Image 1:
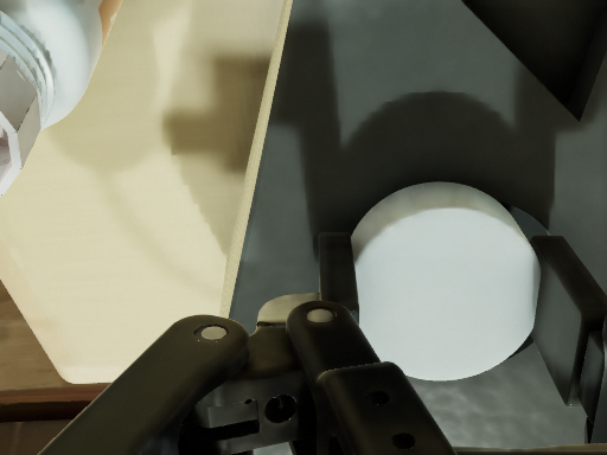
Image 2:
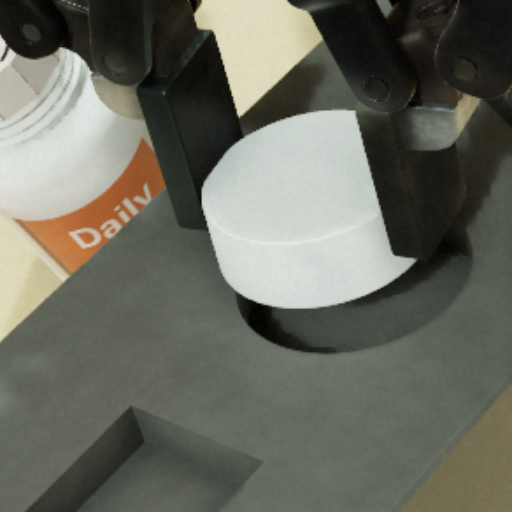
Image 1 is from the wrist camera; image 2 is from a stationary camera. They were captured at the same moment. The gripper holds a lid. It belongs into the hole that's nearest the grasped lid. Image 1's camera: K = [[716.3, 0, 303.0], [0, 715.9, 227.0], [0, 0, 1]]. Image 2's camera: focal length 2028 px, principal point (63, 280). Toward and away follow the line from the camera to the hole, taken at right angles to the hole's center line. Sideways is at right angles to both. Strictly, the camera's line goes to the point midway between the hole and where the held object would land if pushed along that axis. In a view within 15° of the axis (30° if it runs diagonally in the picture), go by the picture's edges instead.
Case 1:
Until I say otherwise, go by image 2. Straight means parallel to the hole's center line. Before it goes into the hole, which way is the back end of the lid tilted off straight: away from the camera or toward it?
The back end is tilted 2° away from the camera.

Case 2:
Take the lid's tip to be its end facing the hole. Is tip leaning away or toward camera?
toward

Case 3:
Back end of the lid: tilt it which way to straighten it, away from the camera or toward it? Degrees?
Toward the camera, 2°

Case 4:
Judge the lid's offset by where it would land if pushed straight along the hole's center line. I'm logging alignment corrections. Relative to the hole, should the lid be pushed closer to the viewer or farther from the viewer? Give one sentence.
It should be pushed closer to the viewer.

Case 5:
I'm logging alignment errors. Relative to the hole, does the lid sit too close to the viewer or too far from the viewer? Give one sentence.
It sits too far from the viewer.

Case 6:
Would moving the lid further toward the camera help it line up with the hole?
Yes

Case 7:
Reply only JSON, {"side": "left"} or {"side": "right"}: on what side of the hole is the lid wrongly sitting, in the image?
{"side": "left"}

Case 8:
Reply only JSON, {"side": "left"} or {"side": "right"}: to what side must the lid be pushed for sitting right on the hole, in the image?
{"side": "right"}

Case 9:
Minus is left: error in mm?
-3.6 mm
